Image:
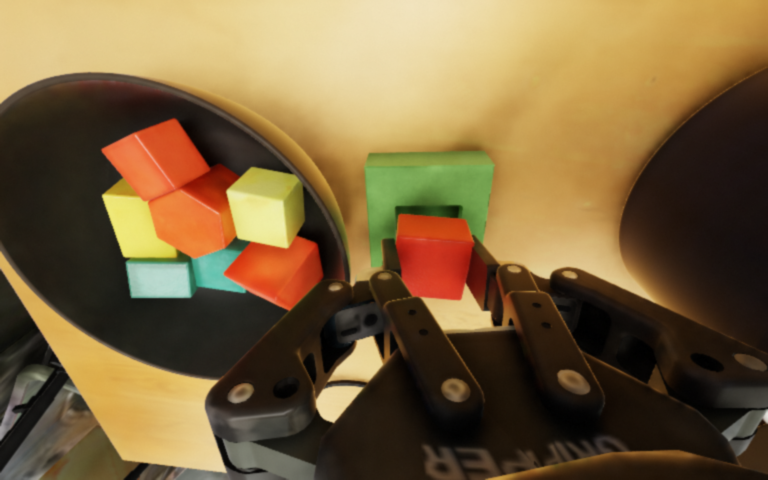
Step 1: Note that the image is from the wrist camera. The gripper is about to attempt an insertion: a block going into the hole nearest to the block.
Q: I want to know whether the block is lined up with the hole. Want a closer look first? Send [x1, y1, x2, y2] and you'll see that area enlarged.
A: [360, 170, 480, 290]
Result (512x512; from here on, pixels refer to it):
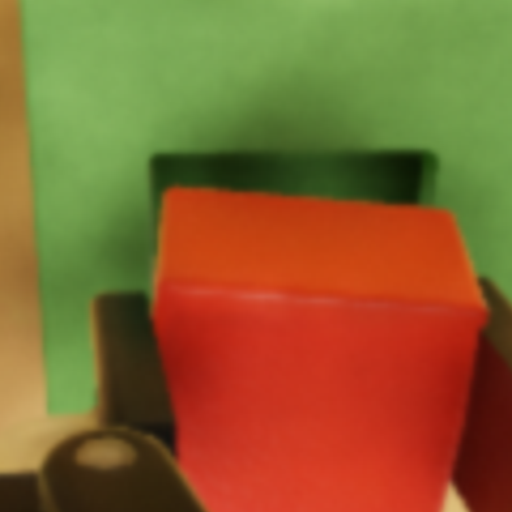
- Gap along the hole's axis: 0.009 m
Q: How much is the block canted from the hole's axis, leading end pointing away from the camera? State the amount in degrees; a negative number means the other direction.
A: 1.6
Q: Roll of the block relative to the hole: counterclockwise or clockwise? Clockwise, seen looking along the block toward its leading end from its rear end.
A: Clockwise
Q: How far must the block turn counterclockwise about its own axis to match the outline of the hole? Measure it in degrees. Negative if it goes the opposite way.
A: 5.4
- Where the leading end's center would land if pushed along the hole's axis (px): (287,283)
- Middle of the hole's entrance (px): (287,273)
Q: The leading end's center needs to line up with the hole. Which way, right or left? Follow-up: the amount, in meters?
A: 0.000 m
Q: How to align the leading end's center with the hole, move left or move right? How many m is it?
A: 0.000 m
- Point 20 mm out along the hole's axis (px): (297,355)
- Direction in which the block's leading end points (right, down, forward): [0.07, -0.49, 0.87]
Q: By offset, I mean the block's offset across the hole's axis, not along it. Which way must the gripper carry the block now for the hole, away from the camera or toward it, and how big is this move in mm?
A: Toward the camera, 2 mm.
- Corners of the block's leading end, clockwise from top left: (163,182), (456,207), (406,440), (142,416)
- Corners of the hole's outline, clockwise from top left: (148,152), (439,150), (415,385), (152,383)
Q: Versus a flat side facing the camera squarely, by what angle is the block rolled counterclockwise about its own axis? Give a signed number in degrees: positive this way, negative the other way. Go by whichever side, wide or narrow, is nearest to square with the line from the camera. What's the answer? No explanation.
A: -12.5
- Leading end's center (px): (291,317)
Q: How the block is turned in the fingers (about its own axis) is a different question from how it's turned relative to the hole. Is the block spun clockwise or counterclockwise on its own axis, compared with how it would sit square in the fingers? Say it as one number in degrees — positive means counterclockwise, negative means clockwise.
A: -4.7
